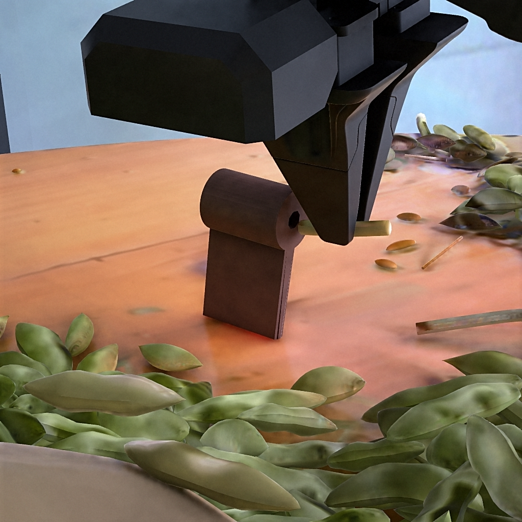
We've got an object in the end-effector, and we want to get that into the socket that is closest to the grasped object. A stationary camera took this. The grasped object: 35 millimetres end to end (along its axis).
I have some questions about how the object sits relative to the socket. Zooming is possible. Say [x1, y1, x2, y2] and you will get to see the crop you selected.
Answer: [270, 170, 380, 280]
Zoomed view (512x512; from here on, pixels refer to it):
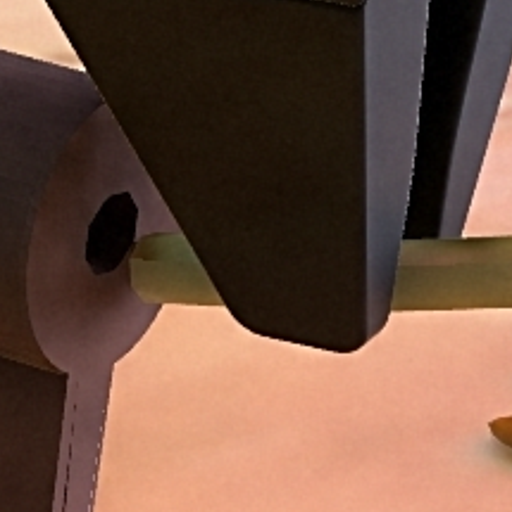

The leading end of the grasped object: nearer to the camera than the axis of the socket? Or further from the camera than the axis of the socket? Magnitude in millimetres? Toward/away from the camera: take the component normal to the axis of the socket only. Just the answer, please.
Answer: 3.6 mm further

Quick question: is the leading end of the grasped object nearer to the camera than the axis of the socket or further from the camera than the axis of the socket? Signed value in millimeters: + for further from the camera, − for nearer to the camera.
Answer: 3.6

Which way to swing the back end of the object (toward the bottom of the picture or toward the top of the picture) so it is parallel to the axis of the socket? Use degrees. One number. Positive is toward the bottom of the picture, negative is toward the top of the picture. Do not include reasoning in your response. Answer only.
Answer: 13

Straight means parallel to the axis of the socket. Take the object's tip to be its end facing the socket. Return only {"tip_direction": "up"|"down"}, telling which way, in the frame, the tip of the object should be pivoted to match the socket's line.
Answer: {"tip_direction": "up"}

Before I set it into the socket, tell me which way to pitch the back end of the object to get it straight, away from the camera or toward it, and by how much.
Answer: Away from the camera by 4°

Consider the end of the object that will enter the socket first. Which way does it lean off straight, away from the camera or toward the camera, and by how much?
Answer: Away from the camera, 4°

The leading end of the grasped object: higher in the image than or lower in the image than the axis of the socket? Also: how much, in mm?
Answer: 1.7 mm lower
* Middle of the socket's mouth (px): [111, 233]
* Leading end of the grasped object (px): [148, 267]
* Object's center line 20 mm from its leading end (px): [377, 269]
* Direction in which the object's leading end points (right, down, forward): [-0.82, -0.02, 0.58]
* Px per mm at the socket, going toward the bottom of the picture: 13.4
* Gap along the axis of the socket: 1.7 mm
